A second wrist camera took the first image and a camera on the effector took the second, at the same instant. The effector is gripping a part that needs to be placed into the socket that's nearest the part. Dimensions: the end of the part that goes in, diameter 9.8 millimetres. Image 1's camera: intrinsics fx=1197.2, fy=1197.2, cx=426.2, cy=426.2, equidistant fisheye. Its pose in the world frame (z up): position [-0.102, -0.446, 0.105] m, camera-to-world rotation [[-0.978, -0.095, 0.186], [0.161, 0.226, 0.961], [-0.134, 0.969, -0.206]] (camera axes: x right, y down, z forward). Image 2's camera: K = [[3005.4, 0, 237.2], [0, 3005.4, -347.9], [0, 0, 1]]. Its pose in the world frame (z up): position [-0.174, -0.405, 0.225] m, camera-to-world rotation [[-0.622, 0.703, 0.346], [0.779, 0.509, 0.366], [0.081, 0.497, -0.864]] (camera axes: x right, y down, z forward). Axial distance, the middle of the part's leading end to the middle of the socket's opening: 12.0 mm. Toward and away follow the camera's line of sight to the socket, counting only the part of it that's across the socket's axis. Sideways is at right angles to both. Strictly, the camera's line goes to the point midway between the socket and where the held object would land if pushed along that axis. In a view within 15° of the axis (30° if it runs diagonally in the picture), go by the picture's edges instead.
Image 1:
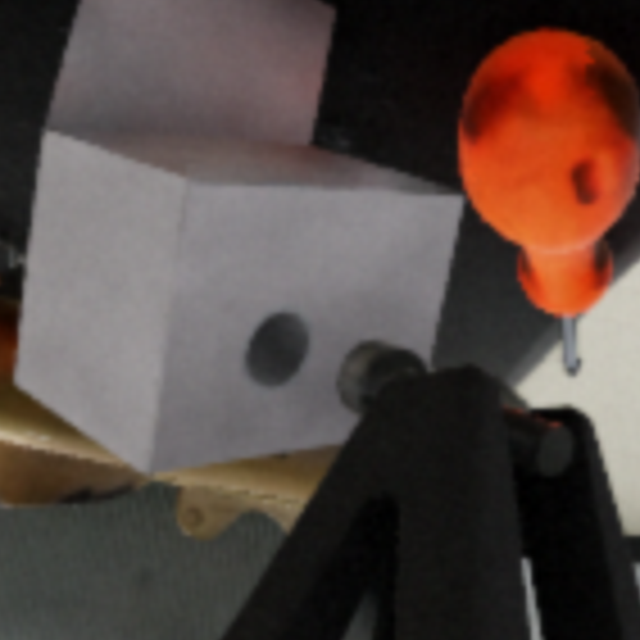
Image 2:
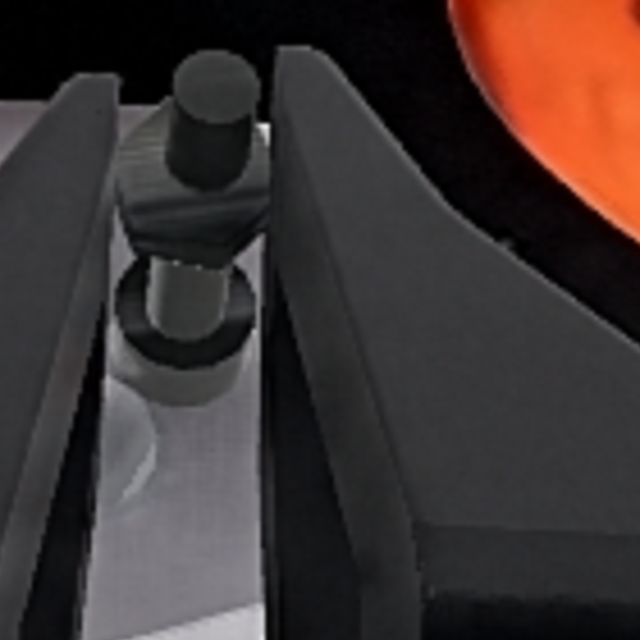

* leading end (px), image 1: (366, 376)
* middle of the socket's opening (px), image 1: (278, 350)
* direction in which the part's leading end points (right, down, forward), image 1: [-0.62, -0.26, 0.74]
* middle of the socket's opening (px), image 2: (87, 438)
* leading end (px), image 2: (179, 349)
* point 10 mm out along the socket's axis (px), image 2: (119, 379)
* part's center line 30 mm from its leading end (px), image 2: (211, 110)
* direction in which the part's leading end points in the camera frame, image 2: [-0.08, 0.66, 0.75]
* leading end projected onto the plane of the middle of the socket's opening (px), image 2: (138, 421)
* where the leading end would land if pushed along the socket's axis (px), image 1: (302, 345)

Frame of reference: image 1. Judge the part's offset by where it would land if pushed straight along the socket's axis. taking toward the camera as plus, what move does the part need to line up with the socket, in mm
+3.6 mm

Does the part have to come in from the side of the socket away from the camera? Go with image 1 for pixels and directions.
Yes

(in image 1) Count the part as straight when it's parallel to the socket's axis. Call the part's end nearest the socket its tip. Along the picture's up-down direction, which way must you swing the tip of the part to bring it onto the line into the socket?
Upward

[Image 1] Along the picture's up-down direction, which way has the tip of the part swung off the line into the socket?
Downward

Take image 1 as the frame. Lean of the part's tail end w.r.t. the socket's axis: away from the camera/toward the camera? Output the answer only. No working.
toward

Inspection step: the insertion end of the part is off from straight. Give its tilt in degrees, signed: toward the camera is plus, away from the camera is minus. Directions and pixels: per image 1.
-11°

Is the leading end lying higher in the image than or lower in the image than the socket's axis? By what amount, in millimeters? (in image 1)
higher, 1.9 mm

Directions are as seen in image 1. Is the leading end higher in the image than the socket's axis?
yes

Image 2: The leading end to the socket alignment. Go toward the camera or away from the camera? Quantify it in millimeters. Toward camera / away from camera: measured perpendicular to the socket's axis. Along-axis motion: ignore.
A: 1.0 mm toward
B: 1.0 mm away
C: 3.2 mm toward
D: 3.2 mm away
C

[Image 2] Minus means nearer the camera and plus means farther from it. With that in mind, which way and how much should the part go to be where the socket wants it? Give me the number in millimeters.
-3.2 mm
